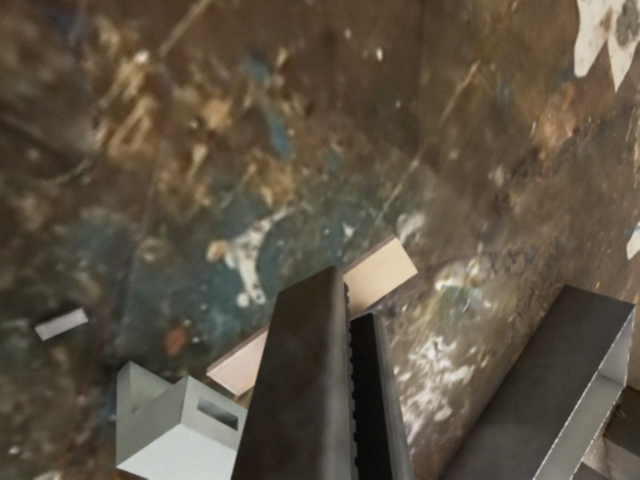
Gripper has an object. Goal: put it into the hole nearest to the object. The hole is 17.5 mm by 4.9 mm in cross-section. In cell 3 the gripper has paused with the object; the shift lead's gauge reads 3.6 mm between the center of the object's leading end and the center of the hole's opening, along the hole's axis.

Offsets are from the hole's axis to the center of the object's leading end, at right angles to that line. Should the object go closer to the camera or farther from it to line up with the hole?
Closer
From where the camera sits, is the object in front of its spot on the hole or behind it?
behind
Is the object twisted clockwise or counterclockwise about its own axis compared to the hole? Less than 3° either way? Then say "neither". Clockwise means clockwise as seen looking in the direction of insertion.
neither
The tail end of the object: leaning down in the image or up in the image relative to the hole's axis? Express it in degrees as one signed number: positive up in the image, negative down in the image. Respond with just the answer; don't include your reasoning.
0
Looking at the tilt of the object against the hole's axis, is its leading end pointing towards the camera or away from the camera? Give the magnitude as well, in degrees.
towards, 1°
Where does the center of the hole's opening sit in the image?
(218, 413)
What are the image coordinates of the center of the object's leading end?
(222, 382)
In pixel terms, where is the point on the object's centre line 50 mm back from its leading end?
(343, 297)
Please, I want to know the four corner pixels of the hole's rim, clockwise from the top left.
(198, 395), (237, 417), (237, 431), (197, 409)
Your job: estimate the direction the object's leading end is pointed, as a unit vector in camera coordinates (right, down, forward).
[-0.80, 0.59, 0.14]
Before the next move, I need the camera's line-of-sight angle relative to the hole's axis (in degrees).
54°
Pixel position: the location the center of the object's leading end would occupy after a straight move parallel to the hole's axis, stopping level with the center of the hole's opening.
(214, 388)
